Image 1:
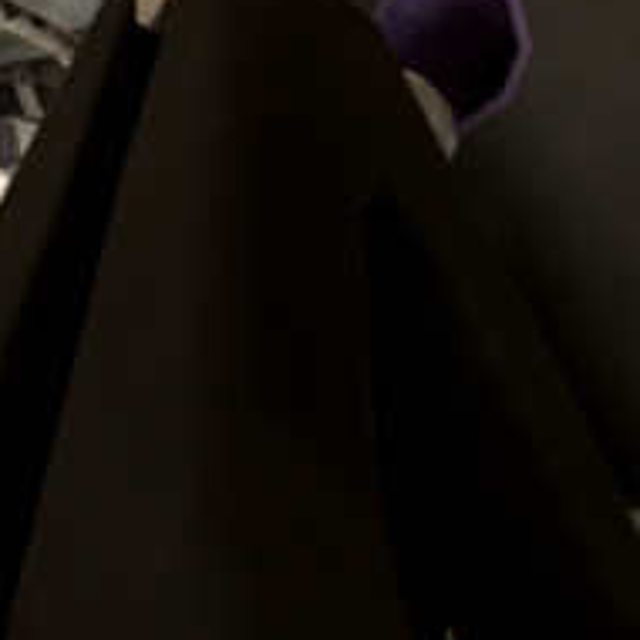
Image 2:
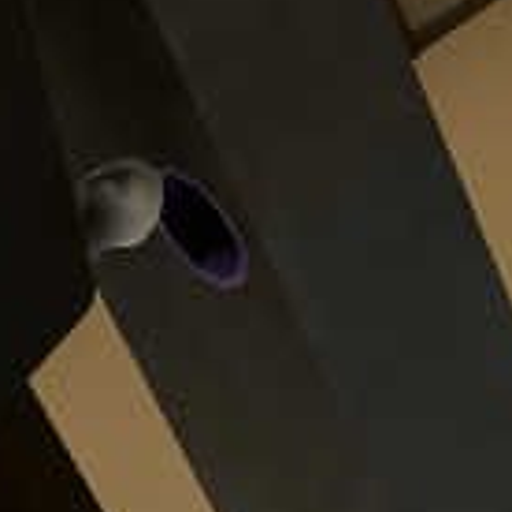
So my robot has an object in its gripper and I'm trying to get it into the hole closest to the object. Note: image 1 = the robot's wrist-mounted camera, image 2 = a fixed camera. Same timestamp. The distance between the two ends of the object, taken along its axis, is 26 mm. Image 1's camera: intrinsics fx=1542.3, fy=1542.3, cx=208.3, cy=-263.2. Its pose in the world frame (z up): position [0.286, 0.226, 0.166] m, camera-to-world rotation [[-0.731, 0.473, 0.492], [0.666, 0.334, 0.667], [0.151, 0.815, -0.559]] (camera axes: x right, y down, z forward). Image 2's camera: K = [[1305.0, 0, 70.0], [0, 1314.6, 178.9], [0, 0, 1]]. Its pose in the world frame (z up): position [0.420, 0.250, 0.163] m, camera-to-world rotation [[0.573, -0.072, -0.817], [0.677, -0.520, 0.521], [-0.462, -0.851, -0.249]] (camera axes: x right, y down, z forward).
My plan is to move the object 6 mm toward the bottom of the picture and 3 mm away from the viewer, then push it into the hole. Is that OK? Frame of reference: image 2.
Not yet. Swing the object's rear end 10.6° toward the top of the picture and 6.6° away from the viewer, pivoting on its leading end. Then make that move, and push it straight in.
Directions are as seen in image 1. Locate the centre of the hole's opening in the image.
[443, 46]
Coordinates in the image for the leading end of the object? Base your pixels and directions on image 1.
[432, 141]
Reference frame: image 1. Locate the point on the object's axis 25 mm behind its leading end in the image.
[159, 8]
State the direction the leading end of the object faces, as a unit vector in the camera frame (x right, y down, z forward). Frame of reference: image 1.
[0.68, 0.44, 0.58]
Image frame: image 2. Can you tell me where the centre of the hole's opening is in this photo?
[196, 228]
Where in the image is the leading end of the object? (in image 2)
[144, 176]
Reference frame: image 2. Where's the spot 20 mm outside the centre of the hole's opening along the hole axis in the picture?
[10, 366]
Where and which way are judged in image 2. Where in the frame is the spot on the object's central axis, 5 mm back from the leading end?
[107, 216]
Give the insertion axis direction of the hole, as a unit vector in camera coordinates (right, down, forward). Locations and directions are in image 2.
[0.76, -0.52, 0.38]
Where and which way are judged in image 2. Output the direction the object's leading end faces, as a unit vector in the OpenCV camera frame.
[0.61, -0.63, 0.48]
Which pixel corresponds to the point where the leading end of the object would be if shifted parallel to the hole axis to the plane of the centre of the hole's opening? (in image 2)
[168, 158]
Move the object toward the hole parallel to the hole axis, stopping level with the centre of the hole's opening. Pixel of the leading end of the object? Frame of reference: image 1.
[450, 149]
